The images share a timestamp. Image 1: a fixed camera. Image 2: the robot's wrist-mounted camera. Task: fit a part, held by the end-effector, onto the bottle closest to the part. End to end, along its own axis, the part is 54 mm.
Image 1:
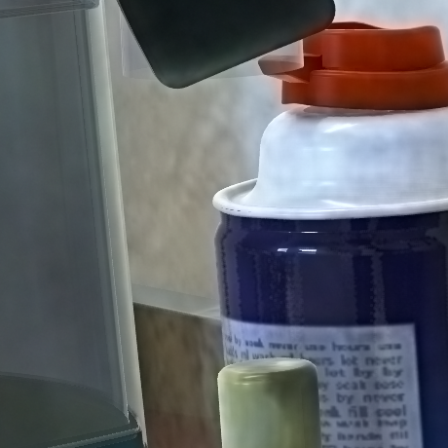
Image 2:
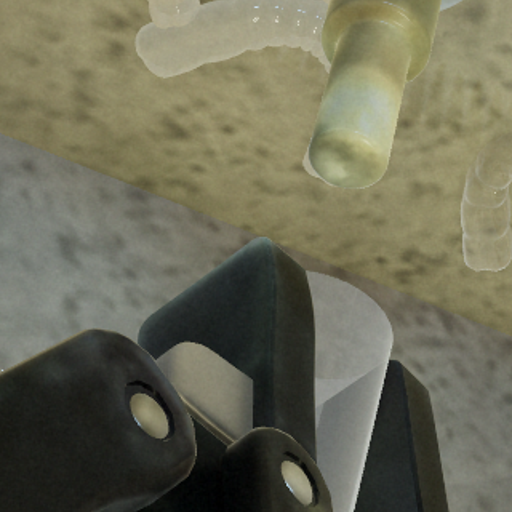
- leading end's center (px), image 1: (213, 70)
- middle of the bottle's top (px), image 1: (266, 365)
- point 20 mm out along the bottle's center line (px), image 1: (253, 200)
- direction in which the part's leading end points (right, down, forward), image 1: [0.04, 0.98, 0.21]
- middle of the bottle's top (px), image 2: (346, 162)
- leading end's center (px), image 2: (311, 326)
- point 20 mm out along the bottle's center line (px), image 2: (323, 259)
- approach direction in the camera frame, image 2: [0.16, -0.74, 0.66]
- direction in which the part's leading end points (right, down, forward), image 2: [0.18, -0.74, 0.65]
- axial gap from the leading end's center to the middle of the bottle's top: 35.8 mm
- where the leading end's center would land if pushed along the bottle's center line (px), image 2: (354, 142)
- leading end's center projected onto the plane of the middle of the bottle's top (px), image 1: (237, 371)
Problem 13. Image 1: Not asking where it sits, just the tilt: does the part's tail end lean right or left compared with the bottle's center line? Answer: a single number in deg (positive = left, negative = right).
-1
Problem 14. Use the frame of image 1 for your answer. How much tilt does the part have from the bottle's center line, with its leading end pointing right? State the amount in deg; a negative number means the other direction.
-1
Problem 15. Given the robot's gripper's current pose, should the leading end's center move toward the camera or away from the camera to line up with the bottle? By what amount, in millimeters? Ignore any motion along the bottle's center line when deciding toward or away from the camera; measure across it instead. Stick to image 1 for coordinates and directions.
2.5 mm away
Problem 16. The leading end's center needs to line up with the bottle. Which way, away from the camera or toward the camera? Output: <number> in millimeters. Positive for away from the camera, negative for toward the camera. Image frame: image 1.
2.5
